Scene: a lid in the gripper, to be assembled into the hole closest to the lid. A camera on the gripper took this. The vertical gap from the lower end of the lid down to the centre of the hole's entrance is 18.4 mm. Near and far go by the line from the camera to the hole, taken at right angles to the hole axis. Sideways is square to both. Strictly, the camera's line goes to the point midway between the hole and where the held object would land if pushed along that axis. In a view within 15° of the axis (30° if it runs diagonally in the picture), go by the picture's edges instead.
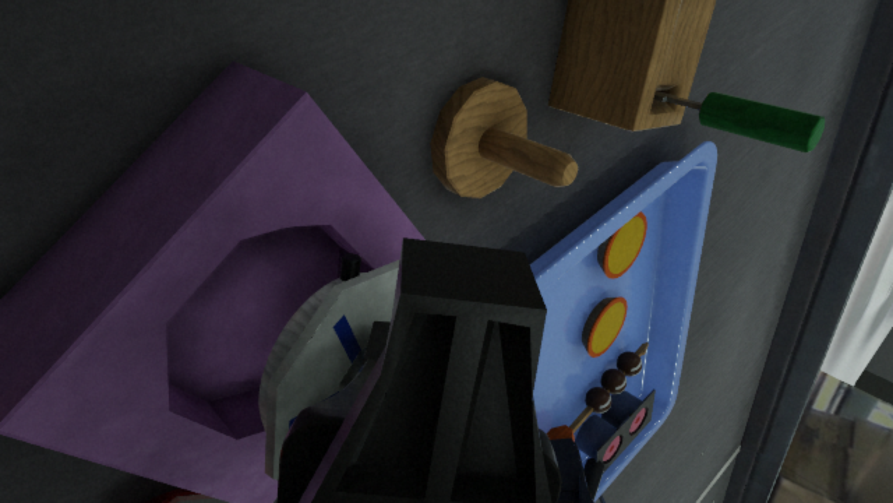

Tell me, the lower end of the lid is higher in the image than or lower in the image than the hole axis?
higher
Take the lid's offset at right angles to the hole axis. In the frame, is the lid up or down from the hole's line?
It's up from the line in the frame.
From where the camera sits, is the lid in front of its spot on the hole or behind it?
behind
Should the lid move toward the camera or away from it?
toward
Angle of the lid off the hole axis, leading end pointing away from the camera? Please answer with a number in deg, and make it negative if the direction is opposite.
-7
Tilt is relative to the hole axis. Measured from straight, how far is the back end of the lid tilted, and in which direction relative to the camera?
7°, away from the camera
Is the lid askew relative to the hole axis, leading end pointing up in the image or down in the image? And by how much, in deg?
down, 9 deg
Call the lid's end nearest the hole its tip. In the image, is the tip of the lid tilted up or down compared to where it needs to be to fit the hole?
down
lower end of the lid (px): (332, 358)
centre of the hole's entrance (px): (282, 334)
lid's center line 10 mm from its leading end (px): (354, 371)
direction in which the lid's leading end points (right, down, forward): [-0.80, -0.34, 0.49]
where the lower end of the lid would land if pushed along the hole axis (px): (304, 332)
